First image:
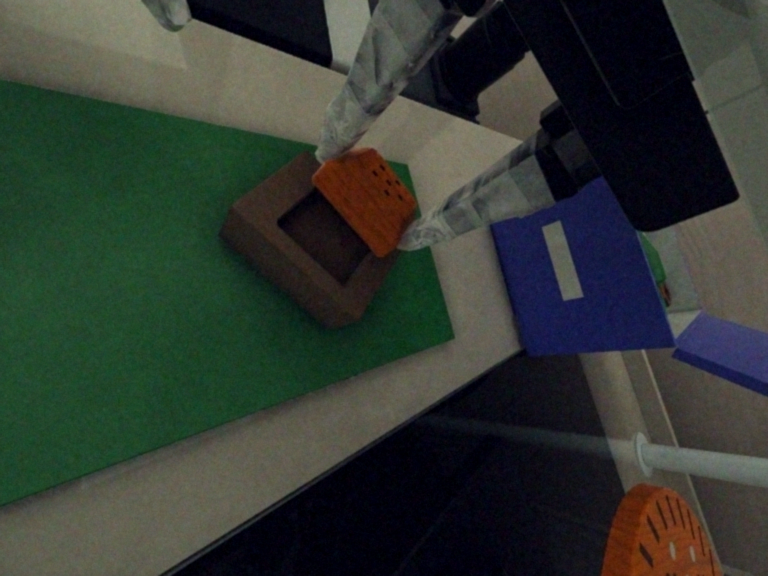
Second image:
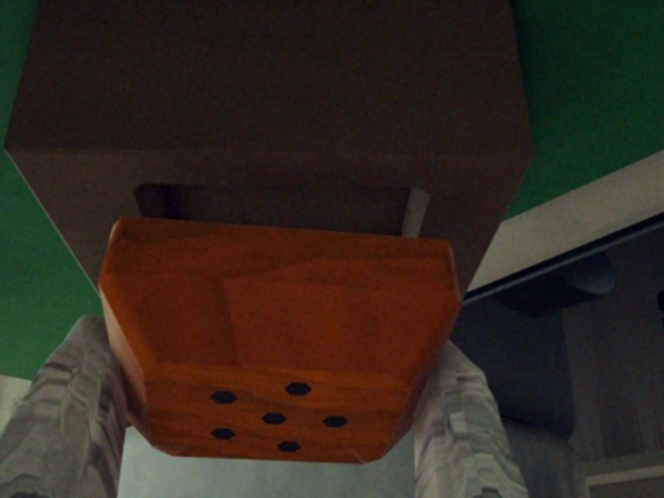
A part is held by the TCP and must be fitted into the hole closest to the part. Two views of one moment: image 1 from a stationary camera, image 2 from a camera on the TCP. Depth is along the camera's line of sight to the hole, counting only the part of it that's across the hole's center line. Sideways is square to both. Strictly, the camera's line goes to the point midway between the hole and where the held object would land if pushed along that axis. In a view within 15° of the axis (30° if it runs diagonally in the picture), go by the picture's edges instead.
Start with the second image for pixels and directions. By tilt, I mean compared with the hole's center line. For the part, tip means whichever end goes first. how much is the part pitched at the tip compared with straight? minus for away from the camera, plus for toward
-15°
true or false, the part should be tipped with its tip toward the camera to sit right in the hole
true
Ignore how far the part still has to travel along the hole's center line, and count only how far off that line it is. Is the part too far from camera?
No
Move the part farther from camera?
Yes
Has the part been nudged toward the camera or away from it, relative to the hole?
Toward it
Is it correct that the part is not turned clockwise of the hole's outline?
No
